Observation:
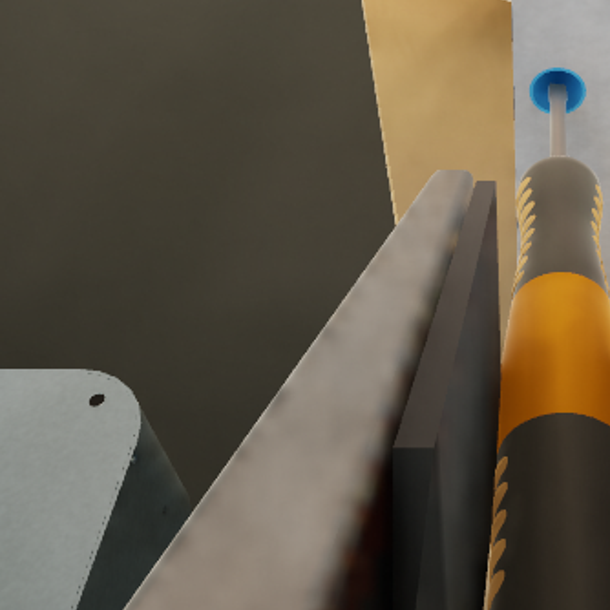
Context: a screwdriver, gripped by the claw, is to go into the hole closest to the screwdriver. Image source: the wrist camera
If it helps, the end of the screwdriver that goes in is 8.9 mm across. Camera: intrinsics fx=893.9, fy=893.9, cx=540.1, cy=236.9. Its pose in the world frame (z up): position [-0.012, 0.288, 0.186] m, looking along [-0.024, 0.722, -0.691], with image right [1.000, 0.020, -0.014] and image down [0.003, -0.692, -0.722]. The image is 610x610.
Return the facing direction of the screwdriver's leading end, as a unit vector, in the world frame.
[-0.02, 0.98, -0.20]
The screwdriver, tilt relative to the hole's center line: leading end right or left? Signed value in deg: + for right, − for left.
-0.7
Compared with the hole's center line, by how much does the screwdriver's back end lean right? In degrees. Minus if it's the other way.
0.7
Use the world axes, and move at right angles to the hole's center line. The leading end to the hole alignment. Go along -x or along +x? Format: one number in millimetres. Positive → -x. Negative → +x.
0.0
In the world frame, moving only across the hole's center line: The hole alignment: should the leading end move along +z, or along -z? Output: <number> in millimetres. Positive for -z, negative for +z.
2.0
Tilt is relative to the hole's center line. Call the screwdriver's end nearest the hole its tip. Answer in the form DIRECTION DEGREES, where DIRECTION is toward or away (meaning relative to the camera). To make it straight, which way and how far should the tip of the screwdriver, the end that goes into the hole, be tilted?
toward 11.5
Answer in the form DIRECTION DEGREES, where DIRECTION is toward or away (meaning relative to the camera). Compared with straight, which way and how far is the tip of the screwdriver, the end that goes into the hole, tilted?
away 11.5
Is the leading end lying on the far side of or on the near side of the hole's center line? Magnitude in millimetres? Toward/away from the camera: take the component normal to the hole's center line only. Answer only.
2.0 mm to the near side
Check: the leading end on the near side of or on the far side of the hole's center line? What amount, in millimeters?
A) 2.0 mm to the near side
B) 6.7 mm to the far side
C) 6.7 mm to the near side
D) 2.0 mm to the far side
A
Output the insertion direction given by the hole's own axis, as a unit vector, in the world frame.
[0.00, 1.00, 0.00]
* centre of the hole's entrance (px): (557, 91)
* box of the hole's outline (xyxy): [532, 70, 582, 112]
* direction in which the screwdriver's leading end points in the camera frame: [0.01, -0.53, 0.85]
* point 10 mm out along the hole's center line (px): (557, 122)
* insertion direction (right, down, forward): [0.02, -0.69, 0.72]
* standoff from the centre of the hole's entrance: 0.8 mm
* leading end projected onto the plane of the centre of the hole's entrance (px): (557, 83)
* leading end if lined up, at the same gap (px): (557, 94)
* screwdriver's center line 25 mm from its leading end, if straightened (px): (556, 168)
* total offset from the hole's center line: 2.0 mm
